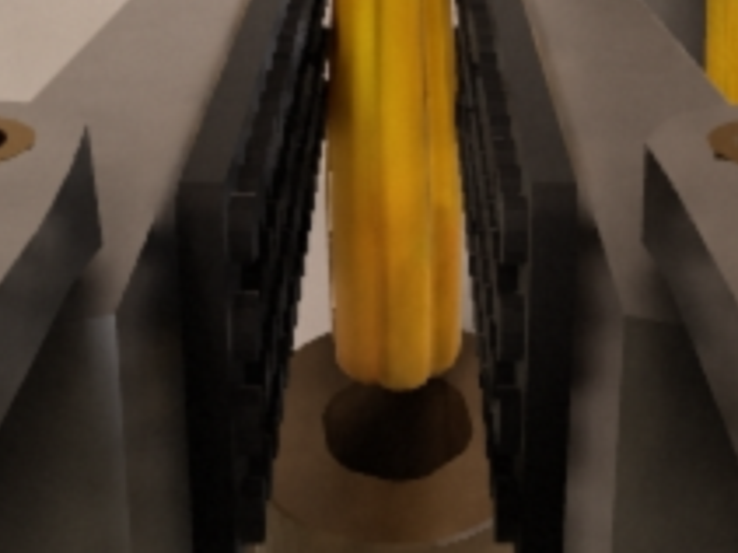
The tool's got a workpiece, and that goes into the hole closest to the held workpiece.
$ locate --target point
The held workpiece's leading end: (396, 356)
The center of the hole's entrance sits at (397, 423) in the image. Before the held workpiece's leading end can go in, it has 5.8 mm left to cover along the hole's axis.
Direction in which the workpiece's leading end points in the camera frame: [0.00, 0.79, 0.62]
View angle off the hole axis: 43°
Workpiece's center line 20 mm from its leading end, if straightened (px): (391, 200)
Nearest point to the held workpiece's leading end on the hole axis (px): (396, 382)
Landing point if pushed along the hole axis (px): (397, 397)
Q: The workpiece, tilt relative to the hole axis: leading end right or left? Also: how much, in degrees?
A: 0°
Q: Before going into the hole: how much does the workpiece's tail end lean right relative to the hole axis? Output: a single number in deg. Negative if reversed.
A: 0
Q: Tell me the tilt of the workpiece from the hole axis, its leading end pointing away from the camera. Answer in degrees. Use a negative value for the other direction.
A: -1
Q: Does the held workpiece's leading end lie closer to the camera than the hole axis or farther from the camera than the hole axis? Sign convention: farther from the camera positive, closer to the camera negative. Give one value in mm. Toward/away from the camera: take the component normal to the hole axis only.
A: 4
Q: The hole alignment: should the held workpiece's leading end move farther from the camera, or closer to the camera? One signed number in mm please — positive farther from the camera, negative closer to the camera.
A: -4
